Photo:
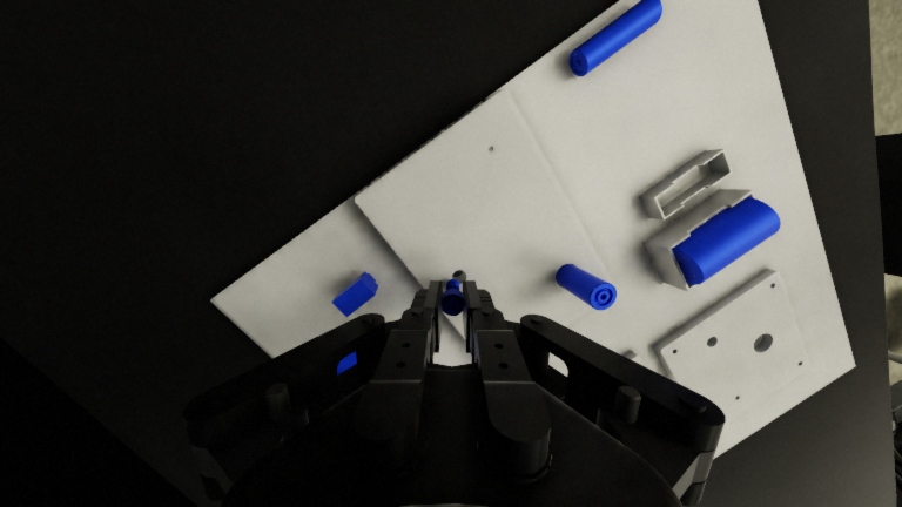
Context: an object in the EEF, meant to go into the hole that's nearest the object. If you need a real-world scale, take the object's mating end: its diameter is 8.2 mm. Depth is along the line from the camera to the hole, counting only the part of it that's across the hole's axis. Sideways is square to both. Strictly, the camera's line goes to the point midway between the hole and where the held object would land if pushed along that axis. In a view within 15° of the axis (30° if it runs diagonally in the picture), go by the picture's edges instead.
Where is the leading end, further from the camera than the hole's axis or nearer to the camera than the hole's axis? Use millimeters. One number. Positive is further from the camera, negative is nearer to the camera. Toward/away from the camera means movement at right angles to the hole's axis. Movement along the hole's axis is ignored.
+3
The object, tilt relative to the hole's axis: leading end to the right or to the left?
Right
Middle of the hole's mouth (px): (459, 277)
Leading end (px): (452, 285)
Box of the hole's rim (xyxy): [452, 270, 466, 283]
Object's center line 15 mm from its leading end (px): (452, 294)
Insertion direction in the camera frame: [-0.13, -0.24, 0.96]
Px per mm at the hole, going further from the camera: 1.5
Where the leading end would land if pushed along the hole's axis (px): (452, 284)
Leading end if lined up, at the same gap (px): (459, 277)
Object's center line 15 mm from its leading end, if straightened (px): (456, 294)
